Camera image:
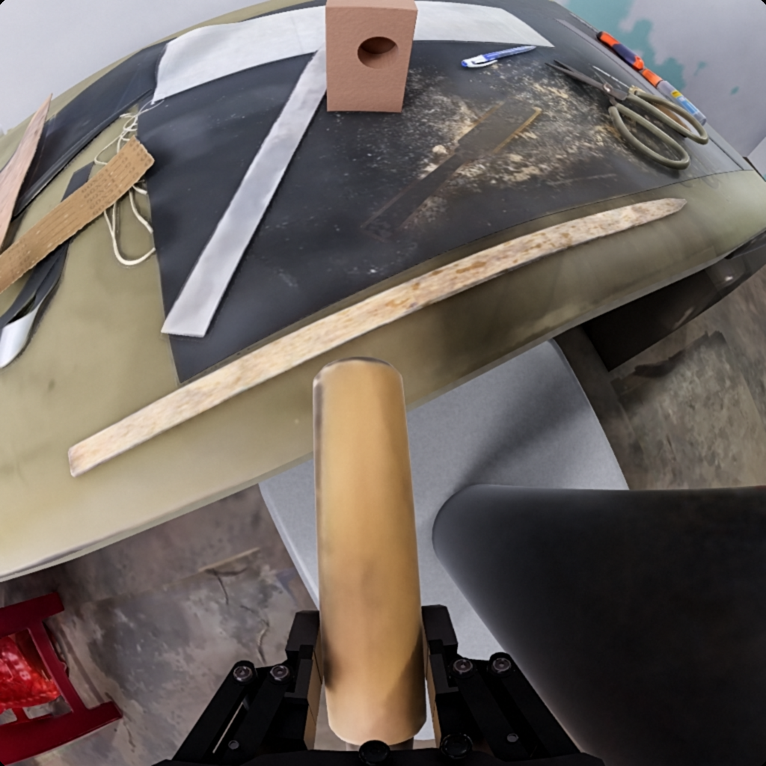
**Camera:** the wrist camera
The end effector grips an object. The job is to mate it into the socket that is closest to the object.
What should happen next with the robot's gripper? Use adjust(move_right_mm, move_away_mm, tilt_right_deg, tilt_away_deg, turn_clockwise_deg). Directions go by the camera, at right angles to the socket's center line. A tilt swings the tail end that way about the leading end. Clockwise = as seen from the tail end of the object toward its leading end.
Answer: adjust(16.2, 11.0, -1, 11, 0)
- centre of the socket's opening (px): (378,52)
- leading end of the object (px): (357,372)
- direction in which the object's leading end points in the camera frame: [-0.06, -0.90, 0.43]
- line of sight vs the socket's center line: 25°
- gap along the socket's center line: 264.9 mm
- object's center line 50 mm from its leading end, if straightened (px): (362,513)
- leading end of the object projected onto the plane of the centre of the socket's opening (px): (357,42)
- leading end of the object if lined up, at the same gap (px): (401,378)
